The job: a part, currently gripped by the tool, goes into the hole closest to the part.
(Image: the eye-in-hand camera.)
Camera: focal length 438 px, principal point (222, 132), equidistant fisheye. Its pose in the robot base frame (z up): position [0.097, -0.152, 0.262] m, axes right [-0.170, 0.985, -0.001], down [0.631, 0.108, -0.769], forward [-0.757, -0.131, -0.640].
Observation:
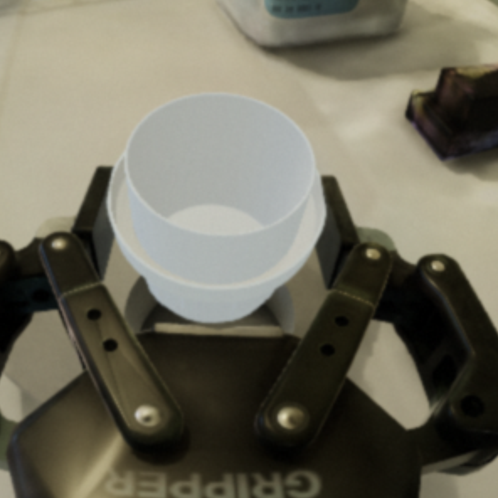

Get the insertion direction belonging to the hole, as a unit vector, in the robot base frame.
[0.00, 0.00, -1.00]
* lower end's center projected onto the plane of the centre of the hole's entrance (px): (211, 265)
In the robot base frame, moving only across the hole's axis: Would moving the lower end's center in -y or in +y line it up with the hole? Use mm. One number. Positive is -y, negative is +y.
-3
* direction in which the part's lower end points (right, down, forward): [-0.06, 0.71, 0.70]
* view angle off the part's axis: 29 deg
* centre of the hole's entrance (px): (209, 313)
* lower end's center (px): (211, 259)
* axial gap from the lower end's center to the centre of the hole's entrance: 5 mm
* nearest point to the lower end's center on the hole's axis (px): (208, 307)
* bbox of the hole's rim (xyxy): [124, 245, 294, 394]
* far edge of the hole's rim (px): (206, 245)
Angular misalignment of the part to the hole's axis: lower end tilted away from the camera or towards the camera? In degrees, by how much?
away, 5 deg
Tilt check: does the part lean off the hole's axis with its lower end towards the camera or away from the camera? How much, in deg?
away, 5 deg
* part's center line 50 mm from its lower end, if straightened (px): (208, 175)
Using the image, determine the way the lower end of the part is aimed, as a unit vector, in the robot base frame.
[-0.07, -0.08, -0.99]
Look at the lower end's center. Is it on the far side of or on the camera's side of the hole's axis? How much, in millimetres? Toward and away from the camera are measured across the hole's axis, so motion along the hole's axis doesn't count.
far side, 23 mm
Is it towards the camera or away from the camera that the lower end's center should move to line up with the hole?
towards
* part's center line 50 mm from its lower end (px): (218, 184)
